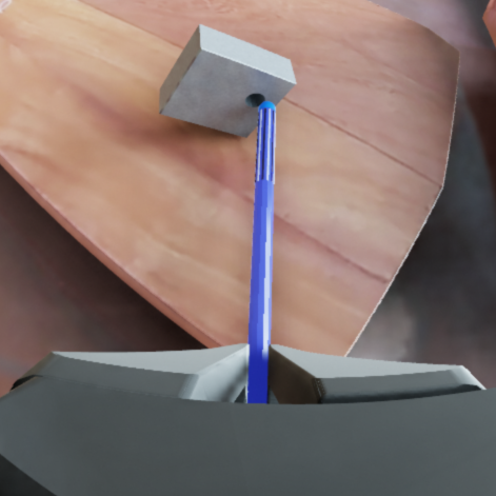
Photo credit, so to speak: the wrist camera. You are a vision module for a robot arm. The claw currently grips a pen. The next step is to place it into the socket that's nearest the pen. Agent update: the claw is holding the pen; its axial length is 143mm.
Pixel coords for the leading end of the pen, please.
(267, 105)
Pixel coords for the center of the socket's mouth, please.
(255, 100)
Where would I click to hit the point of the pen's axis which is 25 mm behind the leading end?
(265, 156)
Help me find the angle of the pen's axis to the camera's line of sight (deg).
46.9
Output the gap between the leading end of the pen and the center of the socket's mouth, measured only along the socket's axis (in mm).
3.5
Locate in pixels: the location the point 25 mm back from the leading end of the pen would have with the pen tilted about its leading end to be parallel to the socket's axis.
(277, 157)
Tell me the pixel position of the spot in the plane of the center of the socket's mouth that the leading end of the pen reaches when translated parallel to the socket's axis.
(265, 99)
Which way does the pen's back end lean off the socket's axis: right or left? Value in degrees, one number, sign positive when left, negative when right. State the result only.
9.7
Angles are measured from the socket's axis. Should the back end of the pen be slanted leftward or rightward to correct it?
It should be slanted rightward.
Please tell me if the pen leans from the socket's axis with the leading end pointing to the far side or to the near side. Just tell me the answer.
Far side
